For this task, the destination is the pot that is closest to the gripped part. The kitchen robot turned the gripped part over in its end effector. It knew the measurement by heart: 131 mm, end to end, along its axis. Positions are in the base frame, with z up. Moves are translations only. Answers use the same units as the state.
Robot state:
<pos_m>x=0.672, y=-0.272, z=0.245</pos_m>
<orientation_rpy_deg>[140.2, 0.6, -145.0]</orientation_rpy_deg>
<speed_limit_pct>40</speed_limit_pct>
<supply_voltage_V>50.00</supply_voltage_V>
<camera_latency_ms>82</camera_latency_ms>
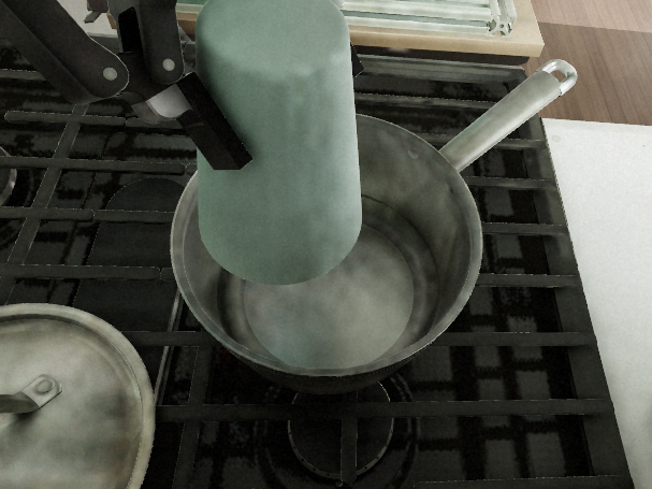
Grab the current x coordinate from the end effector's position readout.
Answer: 0.672
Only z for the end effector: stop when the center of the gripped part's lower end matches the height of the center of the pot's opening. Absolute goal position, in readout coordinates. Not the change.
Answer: x=0.672, y=-0.272, z=0.213
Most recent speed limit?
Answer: 40%
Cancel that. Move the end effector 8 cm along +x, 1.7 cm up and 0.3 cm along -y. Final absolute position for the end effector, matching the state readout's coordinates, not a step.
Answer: x=0.752, y=-0.275, z=0.262
